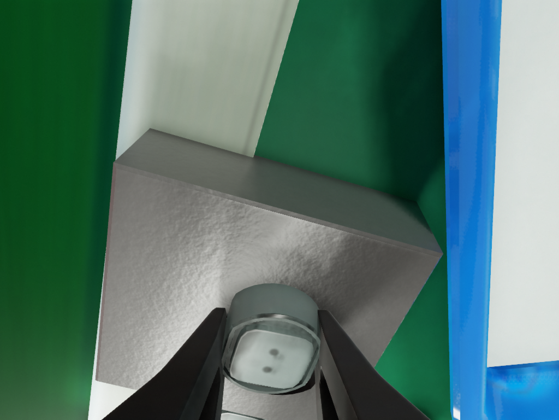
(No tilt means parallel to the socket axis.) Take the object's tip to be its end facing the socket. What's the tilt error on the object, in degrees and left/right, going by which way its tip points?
4° left

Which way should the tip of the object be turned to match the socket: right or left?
Right

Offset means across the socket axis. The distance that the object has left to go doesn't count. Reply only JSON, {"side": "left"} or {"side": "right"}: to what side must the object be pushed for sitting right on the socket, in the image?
{"side": "right"}

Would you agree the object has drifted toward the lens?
Yes

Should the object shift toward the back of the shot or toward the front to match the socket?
Toward the back
